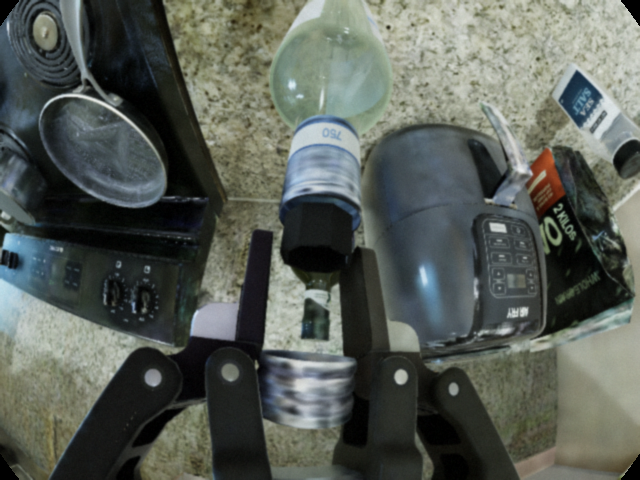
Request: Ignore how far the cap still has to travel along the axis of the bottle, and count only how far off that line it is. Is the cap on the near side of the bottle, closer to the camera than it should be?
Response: No
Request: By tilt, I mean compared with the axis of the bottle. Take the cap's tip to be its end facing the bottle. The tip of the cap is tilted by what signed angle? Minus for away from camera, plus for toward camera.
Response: +8°
